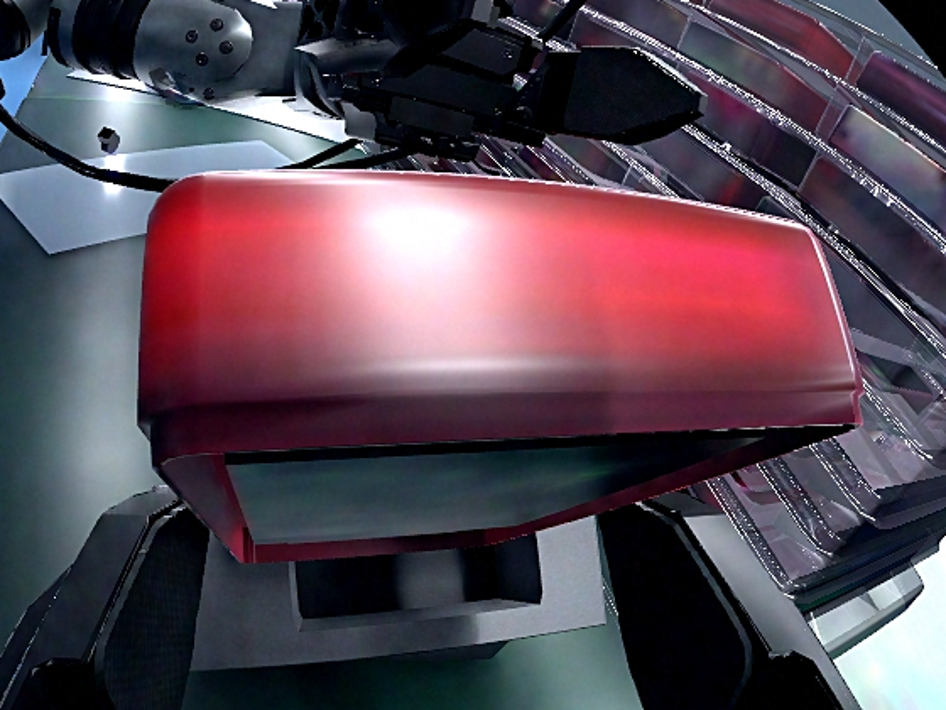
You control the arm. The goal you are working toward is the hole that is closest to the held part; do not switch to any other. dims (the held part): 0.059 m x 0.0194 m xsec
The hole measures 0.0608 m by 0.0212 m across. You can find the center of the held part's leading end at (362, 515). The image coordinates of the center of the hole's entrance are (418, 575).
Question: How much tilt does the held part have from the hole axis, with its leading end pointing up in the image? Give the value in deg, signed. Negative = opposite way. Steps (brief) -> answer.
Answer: Leading end at (362, 515)
50 mm back along its center line: (405, 474)
If it were straight, that would be at (384, 487)
The difference has a component of 14.3 px up in the image
At about 6.33 px/mm, that's 14.3 / 6.33 = 2.3 mm
Its tail end leans asin(2.3 / 50) = 3° that way, so its leading end points down in the image
=> -3

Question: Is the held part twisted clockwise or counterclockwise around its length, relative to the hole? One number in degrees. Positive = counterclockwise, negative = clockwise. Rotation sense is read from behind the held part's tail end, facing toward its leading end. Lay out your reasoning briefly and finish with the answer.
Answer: Across its leading end, its midline runs from (359, 474) to (365, 556)
Matched to the hole, that would run from (358, 474) to (366, 556)
So it's rolled about 1° clockwise
=> -1

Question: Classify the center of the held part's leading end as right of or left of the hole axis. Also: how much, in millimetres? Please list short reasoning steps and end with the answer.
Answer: Leading end at (362, 515), hole at (418, 575)
Gap along the axis ≈ 2.9 mm
Pushed straight in, it lands at (361, 516)
Its miss has a component of 57.1 px left
Scale that way ≈ 4.2 px/mm
Offset = 57.1 / 4.2 = 13.6 mm
=> left, 13.6 mm

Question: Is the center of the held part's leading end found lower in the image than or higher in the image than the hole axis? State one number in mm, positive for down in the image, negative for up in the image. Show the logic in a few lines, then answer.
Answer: Leading end at (362, 515), hole at (418, 575)
Gap along the axis ≈ 2.9 mm
Pushed straight in, it lands at (361, 516)
Its miss has a component of 59.7 px up in the image
Scale that way ≈ 4.21 px/mm
Offset = 59.7 / 4.21 = 14.2 mm
=> -14.2

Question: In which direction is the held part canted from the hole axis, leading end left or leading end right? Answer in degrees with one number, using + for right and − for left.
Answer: -4
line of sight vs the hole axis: 9°
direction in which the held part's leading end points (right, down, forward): [-0.15, 0.22, 0.96]
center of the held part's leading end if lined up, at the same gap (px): (420, 576)
